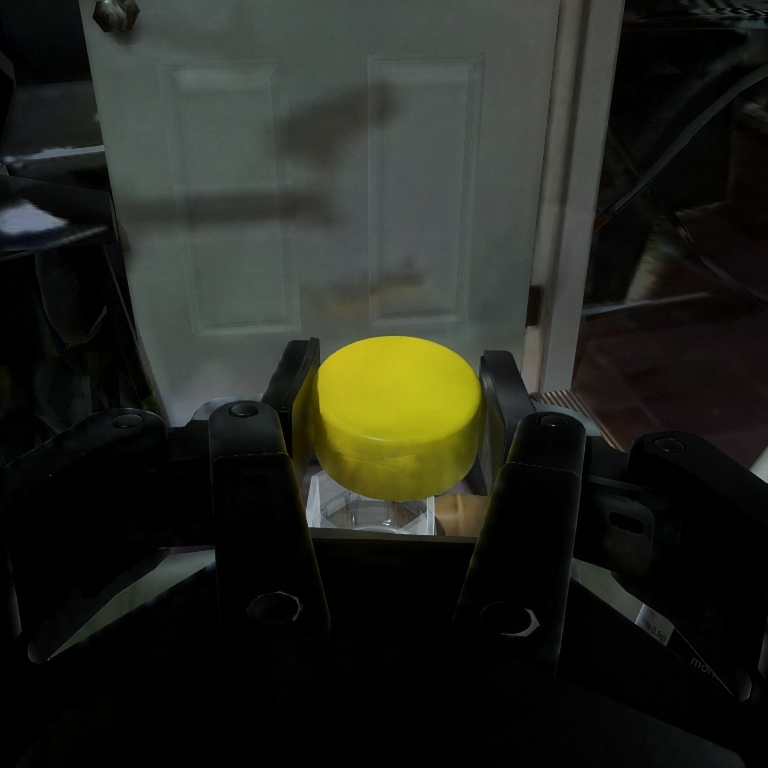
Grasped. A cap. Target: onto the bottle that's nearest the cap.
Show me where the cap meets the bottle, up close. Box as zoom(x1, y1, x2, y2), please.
zoom(250, 380, 520, 650)
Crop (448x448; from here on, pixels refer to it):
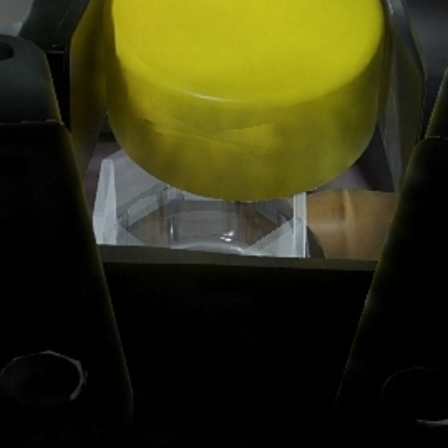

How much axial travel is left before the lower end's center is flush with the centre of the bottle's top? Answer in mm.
11 mm

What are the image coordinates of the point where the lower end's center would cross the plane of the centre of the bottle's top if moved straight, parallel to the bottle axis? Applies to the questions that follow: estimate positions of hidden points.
[241, 172]

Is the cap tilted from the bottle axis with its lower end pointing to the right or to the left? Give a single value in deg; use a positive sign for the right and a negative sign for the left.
-1

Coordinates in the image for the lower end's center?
[241, 104]

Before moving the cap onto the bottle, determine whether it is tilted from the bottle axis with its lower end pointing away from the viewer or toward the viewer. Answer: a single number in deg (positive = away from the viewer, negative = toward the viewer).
6

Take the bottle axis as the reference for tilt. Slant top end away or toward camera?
away

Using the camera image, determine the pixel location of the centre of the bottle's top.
[201, 188]

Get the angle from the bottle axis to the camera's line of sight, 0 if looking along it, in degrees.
50°

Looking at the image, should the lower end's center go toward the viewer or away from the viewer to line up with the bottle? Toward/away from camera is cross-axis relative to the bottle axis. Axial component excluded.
toward

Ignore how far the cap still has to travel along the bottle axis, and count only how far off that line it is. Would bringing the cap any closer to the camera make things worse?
No
